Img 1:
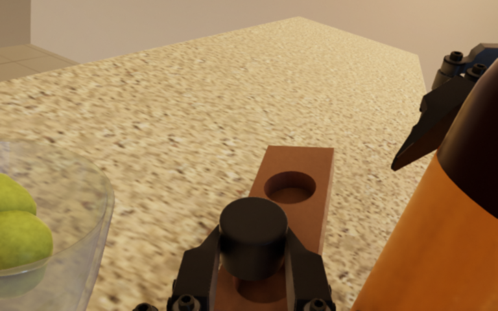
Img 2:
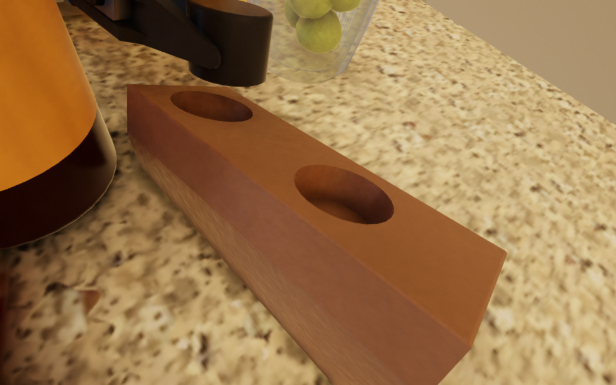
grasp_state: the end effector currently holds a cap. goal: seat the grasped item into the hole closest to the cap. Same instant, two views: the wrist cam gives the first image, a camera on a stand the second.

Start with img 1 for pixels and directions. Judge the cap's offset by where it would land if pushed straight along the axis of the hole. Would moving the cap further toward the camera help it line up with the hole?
Yes
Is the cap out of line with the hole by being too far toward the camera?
No
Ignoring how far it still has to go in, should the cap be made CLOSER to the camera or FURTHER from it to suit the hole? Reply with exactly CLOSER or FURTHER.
CLOSER
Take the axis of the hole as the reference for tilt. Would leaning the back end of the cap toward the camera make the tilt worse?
Yes
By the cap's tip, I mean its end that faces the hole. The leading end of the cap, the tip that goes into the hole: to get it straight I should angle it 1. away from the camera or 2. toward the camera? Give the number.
2
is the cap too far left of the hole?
yes
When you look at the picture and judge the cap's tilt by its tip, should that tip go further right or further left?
The tip should go further right.
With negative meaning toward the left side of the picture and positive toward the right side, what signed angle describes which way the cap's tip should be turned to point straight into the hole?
+9°
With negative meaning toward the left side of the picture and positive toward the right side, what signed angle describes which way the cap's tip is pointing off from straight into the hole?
-9°
